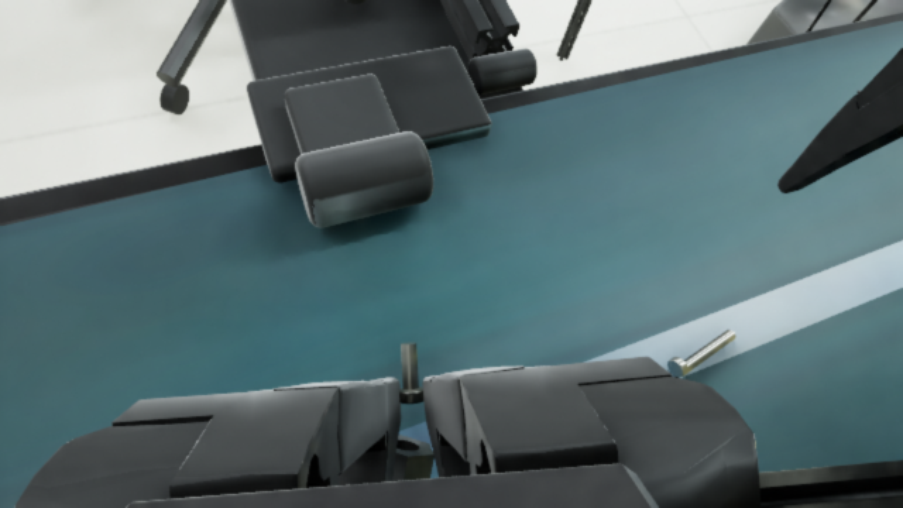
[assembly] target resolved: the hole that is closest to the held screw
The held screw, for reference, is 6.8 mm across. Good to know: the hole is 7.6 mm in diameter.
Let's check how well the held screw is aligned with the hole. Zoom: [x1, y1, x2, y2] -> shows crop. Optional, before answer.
[340, 340, 500, 500]
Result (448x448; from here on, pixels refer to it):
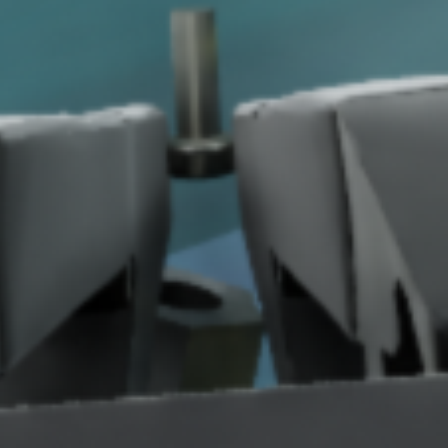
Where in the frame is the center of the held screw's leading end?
[202, 171]
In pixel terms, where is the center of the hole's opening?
[180, 295]
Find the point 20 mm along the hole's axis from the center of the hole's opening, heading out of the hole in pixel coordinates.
[225, 70]
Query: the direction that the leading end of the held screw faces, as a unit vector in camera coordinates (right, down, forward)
[0.05, 1.00, 0.00]
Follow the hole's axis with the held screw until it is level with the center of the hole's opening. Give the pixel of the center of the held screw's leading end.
[178, 294]
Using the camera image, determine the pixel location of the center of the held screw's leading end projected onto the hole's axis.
[204, 172]
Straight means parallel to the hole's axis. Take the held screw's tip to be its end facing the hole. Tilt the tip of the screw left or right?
Left
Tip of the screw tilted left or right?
Right
